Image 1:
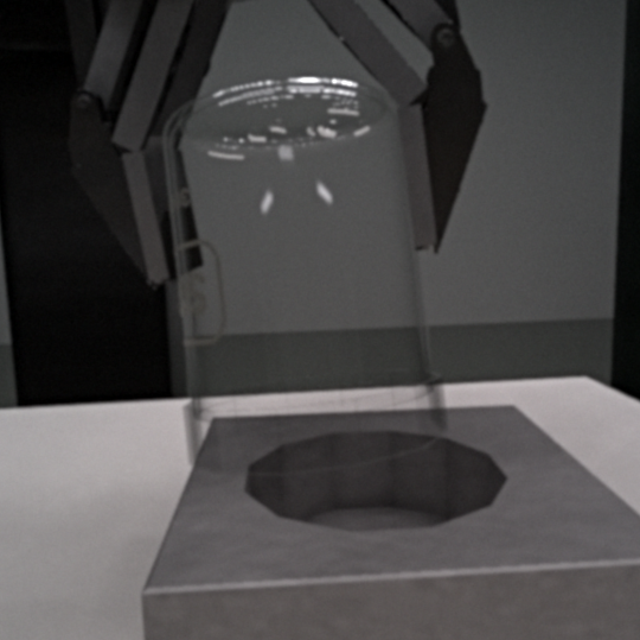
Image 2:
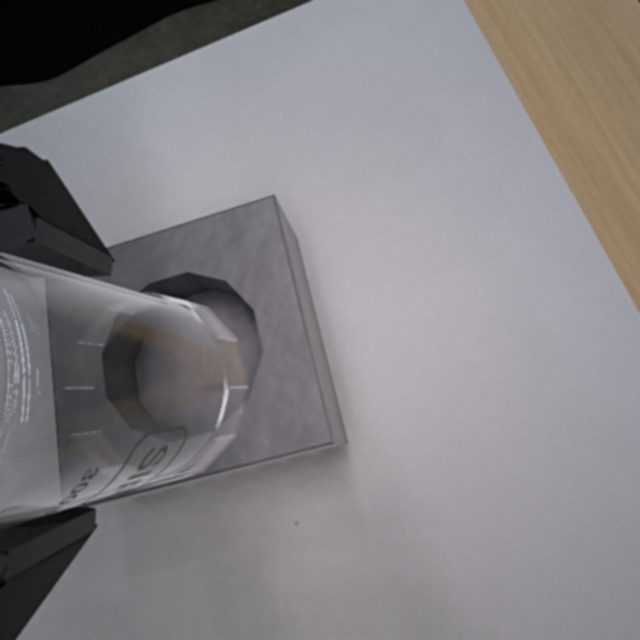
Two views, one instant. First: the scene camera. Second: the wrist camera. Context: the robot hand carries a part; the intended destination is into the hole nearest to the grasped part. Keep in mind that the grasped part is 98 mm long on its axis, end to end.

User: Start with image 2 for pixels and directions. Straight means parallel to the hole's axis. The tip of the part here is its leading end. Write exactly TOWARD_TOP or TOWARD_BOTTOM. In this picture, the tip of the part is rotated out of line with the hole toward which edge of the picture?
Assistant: TOWARD_TOP

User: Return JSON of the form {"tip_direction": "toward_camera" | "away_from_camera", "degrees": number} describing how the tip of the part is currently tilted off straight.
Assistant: {"tip_direction": "toward_camera", "degrees": 5}

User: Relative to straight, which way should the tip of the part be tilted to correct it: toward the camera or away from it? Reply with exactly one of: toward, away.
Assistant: away

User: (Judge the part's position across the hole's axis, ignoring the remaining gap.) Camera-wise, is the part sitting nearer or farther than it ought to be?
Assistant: nearer

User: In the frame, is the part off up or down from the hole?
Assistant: down

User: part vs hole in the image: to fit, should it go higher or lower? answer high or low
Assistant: high
